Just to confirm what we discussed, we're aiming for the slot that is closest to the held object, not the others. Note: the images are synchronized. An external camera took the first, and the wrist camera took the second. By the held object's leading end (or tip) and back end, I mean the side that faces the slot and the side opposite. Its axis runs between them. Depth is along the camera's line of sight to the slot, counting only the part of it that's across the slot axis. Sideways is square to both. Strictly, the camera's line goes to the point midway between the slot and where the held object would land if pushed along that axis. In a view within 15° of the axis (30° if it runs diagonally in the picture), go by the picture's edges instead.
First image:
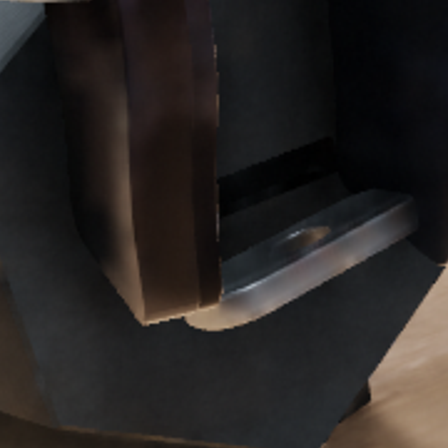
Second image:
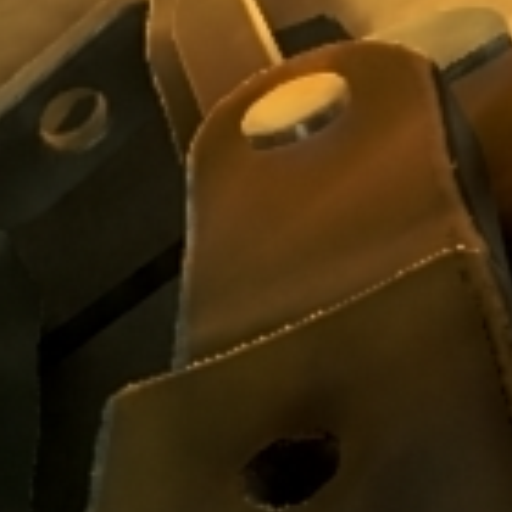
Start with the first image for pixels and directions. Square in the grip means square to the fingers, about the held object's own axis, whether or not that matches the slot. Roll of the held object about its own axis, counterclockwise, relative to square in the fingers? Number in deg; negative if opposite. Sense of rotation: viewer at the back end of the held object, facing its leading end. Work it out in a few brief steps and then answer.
Across its leading end, its midline runs from [269, 236] to [280, 266]
Square in the fingers, that would run from [272, 235] to [277, 268]
So it's rolled about 13° counterclockwise
Final answer: 13
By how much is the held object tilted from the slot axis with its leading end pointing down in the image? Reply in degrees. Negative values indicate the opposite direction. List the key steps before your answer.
Leading end at [275, 251]
10 mm back along its center line: [337, 257]
If it were straight, that would be at [336, 254]
The difference has a component of 2.9 px down in the image
At about 12.13 px/mm, that's 2.9 / 12.13 = 0.2 mm
Its back end leans asin(0.2 / 10) = 1° that way, so its leading end points up in the image
Final answer: -1
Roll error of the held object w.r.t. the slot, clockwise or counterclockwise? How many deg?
5° counterclockwise
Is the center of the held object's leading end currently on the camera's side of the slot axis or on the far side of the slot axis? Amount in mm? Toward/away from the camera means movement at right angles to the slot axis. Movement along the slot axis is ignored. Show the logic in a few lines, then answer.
The first image: leading end at [275, 251], slot at [234, 192]
The second image: leading end at [106, 149], slot at [160, 270]
Let g be the gap along the axis, d the offset away from the first image's camera, and s the offset downward in the first image
s ≈ 5.3 mm
In the first image it looks 3.4 mm out along the axis: 0.48 g + 0.88 d - 0.03 s = 3.4
In the second image it looks 9.8 mm out along the axis: 0.75 g + 0.36 d + 0.55 s = 9.8
Solving: g = 9.8 mm, d = -1.3 mm
Final answer: 1.3 mm to the camera's side
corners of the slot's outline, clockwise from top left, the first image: [117, 217], [331, 134], [341, 169], [129, 254]
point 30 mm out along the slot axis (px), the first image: [422, 189]
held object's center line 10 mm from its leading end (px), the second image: [31, 71]
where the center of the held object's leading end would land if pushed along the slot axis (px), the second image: [173, 216]
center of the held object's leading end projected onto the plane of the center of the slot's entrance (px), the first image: [222, 249]
